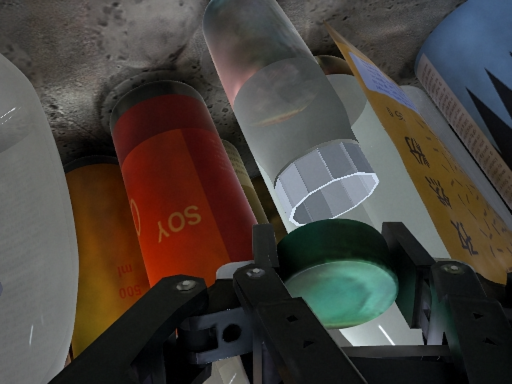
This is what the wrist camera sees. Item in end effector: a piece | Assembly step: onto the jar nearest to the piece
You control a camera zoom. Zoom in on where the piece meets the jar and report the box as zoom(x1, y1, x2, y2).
zoom(220, 120, 480, 380)
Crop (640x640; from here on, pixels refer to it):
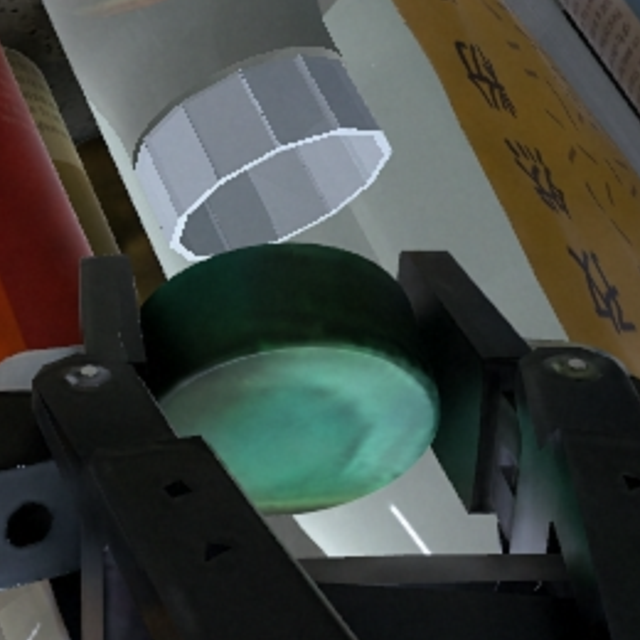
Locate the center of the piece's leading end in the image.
(267, 338)
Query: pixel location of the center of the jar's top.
(281, 198)
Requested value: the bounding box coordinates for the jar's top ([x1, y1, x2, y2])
[171, 128, 391, 260]
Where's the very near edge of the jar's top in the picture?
(263, 155)
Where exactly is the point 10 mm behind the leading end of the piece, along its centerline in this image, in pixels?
(277, 394)
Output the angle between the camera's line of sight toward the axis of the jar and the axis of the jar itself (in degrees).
69.2°
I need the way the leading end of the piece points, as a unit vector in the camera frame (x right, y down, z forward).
[-0.03, -0.67, 0.74]
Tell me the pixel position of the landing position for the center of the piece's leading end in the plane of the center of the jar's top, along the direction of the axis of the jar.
(214, 228)
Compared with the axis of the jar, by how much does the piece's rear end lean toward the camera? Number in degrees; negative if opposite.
+25.4
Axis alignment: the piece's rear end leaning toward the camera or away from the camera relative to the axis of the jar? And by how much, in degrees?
Toward, 25.4°
